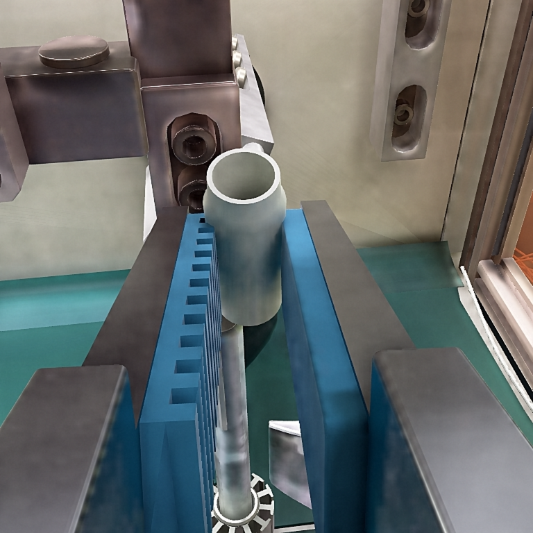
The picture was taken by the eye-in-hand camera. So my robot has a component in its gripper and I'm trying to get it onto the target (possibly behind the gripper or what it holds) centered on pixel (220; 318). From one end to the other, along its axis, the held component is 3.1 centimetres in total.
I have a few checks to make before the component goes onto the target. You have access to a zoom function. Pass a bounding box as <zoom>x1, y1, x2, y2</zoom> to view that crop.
<zoom>80, 130, 370, 420</zoom>
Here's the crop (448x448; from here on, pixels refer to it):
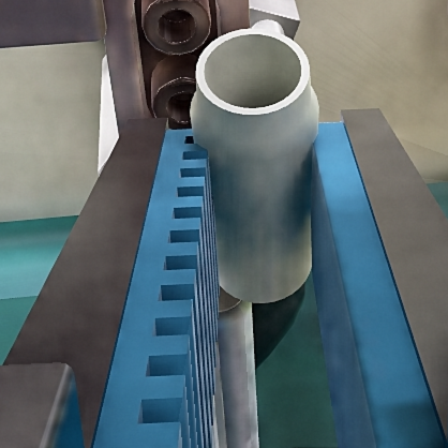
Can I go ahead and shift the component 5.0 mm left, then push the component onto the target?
Not yet. Tilt the component's top 18 degrees away from the camera, pivoting on its leading end. Then make that move, and guide it straight on.
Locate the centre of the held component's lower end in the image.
(261, 259)
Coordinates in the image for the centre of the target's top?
(217, 292)
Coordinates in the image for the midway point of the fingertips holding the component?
(258, 203)
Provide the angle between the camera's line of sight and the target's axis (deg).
46 degrees
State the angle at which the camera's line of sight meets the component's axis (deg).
30 degrees
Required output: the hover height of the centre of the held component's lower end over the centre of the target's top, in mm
4.2 mm
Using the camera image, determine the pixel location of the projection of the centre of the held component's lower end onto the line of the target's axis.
(214, 264)
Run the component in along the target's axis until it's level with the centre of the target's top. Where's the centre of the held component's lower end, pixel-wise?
(262, 288)
